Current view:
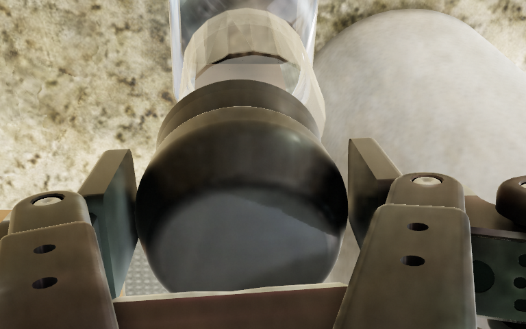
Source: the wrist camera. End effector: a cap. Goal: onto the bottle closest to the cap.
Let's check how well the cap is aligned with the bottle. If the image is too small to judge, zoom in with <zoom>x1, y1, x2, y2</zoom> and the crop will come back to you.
<zoom>70, 0, 390, 320</zoom>
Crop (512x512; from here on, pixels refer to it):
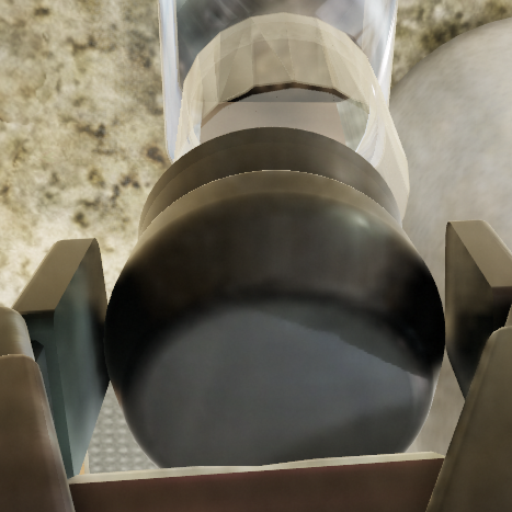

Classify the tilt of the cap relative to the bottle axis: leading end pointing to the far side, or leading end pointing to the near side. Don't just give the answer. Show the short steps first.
If it were straight, the cap would be seen about 32° from end-on
It's seen about 34° from end-on
Its back end leans 34 - 32 = 2° to the far side, so its leading end points to the near side
Final answer: Near side

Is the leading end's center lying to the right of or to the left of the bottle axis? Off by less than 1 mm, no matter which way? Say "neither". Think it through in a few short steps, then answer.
Leading end at [271, 245], bottle at [291, 200]
Gap along the axis ≈ 5.5 mm
Pushed straight on, it lands at [270, 229]
Its miss has a component of 23.5 px left
Scale that way ≈ 5.42 px/mm
Offset = 23.5 / 5.42 = 4.3 mm
Final answer: Left

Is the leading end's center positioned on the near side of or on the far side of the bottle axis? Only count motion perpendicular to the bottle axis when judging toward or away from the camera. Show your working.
Leading end at [271, 245], bottle at [291, 200]
Gap along the axis ≈ 5.5 mm
Pushed straight on, it lands at [270, 229]
Its miss has a component of 27.9 px to the far side
Scale that way ≈ 4.71 px/mm
Offset = 27.9 / 4.71 = 5.9 mm
Final answer: Far side

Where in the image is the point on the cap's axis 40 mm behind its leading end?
[279, 399]

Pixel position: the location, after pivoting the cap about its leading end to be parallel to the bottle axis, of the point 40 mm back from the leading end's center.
[281, 392]
